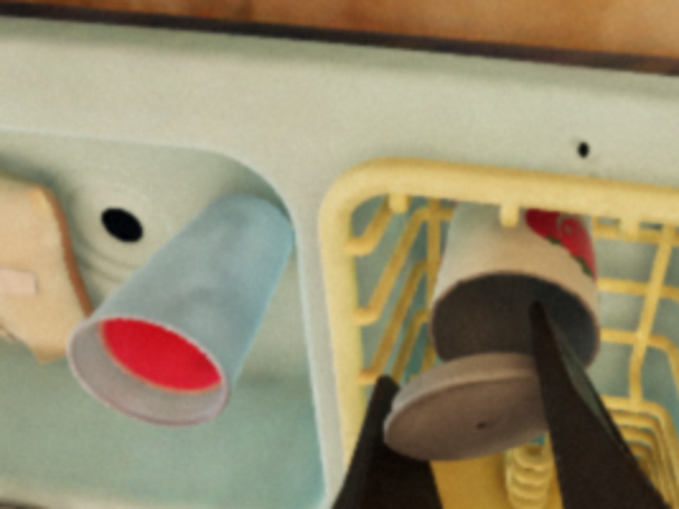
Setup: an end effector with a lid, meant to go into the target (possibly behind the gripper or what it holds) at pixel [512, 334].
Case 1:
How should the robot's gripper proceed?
Tilt the lid's back end 17° to the left and 13° toward the viewer, pivoting on its leading end. Move the lid 8 mm to the right and 11 mm toward the viewer. Then guide it straight in.
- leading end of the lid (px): x=475, y=393
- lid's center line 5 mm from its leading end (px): x=479, y=414
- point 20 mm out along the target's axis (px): x=507, y=403
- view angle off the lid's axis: 67°
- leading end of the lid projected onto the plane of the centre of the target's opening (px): x=480, y=359
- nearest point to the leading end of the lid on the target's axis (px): x=510, y=368
